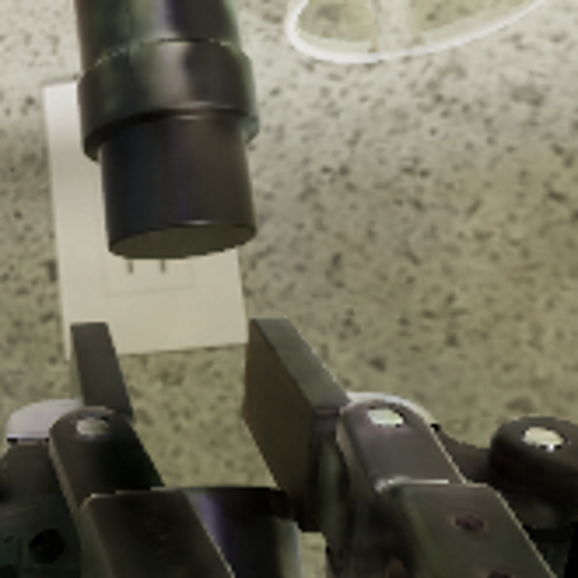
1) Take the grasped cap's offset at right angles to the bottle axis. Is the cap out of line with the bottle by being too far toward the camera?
No
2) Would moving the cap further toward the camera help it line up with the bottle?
Yes
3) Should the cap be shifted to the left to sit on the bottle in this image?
No
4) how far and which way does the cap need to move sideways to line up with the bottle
1.9 mm right
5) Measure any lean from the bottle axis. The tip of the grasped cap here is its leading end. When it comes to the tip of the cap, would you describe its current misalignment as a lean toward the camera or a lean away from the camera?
Away
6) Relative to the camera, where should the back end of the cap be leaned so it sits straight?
Away from the camera
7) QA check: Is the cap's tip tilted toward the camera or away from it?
The tip is tilted 10° away from the camera.
